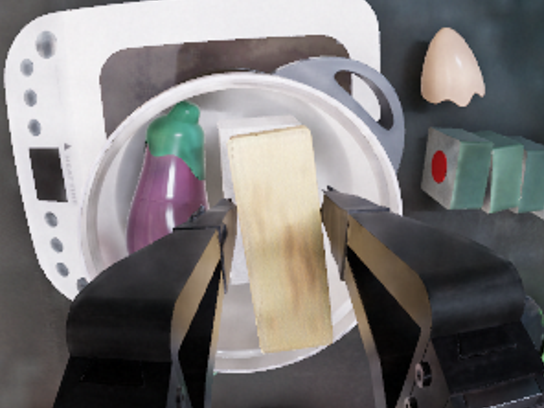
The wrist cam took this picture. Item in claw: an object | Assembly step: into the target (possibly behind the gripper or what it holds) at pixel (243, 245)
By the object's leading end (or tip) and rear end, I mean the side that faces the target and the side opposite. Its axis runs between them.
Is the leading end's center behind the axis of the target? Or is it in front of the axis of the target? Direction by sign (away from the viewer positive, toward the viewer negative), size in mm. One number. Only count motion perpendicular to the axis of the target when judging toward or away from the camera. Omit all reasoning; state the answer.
0
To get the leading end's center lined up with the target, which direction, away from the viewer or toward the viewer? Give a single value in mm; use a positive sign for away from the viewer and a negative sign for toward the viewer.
0
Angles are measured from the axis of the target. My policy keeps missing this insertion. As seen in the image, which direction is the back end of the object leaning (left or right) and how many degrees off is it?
Left, 4 degrees
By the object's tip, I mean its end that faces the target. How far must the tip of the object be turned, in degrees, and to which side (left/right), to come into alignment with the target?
4 degrees, left
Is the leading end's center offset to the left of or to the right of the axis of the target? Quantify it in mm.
right, 13 mm
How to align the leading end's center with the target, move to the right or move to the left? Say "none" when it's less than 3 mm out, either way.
left
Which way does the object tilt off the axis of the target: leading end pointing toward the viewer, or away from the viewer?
away
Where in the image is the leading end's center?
(283, 241)
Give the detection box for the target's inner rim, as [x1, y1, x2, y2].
[83, 79, 398, 366]
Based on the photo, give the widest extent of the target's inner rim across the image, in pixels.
316 px
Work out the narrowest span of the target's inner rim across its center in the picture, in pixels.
287 px
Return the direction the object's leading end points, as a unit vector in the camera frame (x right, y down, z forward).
[0.04, -0.15, 0.99]
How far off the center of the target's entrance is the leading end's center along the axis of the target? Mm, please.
5 mm
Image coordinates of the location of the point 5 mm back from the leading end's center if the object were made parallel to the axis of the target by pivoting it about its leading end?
(285, 247)
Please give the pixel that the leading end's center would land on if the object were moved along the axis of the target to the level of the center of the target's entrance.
(281, 234)
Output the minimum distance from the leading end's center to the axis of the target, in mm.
13 mm
